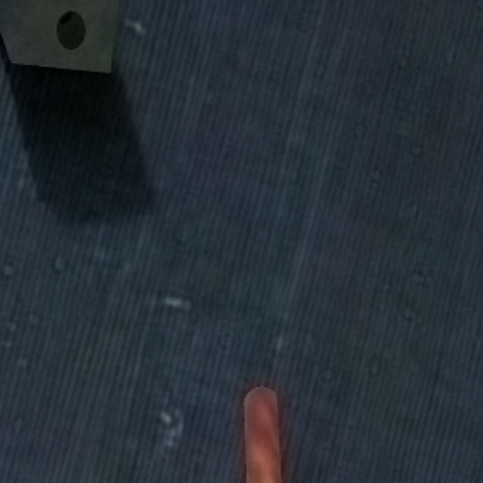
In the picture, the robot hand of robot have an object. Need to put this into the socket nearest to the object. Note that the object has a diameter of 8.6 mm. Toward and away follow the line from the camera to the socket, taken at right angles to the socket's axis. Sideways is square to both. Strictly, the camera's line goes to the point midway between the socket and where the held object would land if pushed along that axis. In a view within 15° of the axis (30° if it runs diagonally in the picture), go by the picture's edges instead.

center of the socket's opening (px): [71, 30]
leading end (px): [260, 400]
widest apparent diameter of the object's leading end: 33 px
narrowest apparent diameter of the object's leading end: 28 px
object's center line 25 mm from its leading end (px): [263, 467]
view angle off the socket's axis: 22.1°
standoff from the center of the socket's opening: 0.2283 m
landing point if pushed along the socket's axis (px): [86, 16]
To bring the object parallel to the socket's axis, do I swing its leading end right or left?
left
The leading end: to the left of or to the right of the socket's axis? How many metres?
right, 0.0073 m
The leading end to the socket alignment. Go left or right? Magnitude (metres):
left, 0.0073 m
